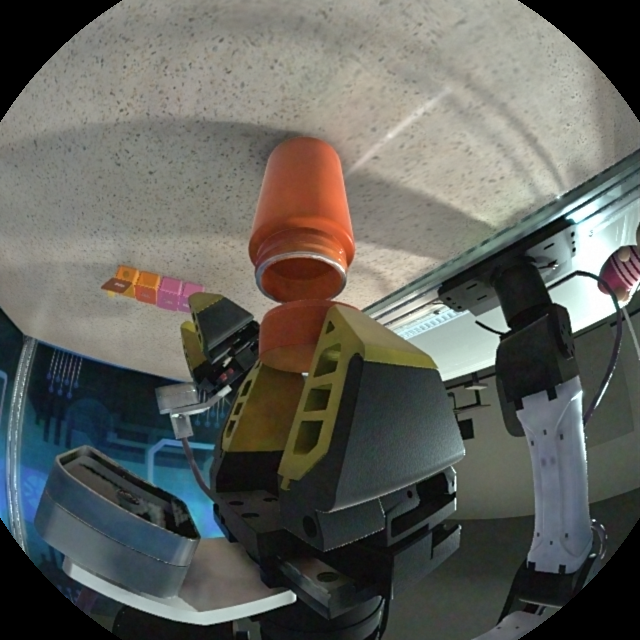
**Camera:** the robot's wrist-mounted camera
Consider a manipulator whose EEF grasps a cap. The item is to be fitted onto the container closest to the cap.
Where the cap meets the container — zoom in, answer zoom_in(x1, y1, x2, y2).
zoom_in(190, 230, 380, 420)
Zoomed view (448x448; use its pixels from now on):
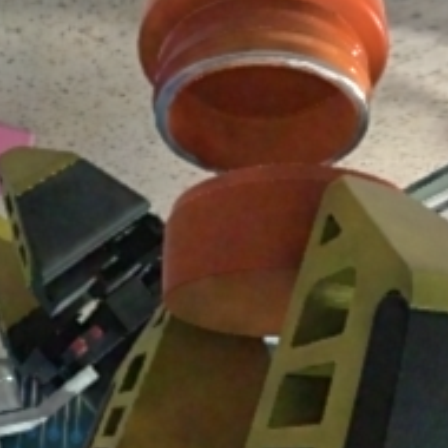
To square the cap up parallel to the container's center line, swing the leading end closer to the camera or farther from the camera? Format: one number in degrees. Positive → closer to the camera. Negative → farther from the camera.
-2.6
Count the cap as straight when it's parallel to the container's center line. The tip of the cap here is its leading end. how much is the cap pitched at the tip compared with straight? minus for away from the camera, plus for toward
+2.6°
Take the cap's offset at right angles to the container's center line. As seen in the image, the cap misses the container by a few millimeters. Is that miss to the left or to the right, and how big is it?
To the right, 6.1 mm
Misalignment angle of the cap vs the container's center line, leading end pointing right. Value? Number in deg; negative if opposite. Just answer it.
0.7
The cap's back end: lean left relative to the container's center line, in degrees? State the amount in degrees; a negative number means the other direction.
0.7
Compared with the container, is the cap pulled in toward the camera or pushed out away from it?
Pushed out
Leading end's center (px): (293,222)
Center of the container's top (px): (262,127)
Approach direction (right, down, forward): [-0.03, -0.89, 0.45]
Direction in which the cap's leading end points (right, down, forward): [-0.01, -0.91, 0.41]
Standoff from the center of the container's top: 12.7 mm
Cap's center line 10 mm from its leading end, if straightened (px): (294,268)
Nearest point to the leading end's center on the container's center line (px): (261,185)
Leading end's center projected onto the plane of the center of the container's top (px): (292,168)
